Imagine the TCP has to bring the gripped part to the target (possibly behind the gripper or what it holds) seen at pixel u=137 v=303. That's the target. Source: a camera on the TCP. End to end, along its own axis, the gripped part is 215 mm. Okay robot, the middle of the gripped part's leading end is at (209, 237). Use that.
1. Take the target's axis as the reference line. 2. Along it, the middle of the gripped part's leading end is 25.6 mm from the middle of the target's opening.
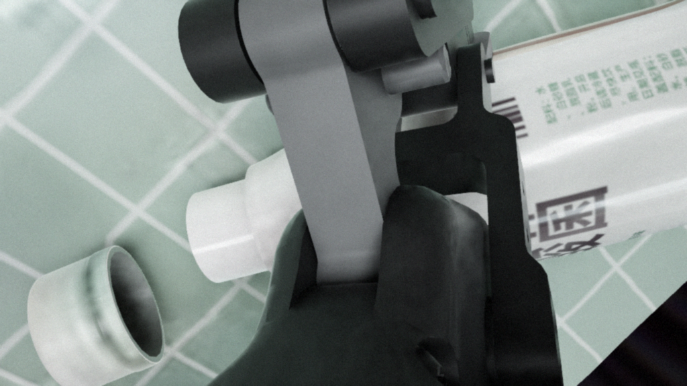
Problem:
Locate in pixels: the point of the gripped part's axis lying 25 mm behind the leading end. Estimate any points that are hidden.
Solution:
(282, 217)

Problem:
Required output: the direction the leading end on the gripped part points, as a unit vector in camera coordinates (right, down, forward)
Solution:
[-0.96, 0.26, 0.14]

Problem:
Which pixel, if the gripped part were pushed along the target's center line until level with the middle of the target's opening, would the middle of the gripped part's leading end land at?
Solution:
(132, 267)

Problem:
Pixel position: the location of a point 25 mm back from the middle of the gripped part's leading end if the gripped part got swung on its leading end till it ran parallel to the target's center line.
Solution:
(281, 208)

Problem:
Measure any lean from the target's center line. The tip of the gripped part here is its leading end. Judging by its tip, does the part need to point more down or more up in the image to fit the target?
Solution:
down

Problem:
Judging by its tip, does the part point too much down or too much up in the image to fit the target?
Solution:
up

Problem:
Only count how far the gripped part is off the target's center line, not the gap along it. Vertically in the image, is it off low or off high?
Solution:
High

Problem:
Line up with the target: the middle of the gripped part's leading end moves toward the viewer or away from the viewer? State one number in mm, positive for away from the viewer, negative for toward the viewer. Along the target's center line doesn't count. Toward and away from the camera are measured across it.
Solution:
-8.2

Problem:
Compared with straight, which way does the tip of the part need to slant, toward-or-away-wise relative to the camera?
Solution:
Toward the camera

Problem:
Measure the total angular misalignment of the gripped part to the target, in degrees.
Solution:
17
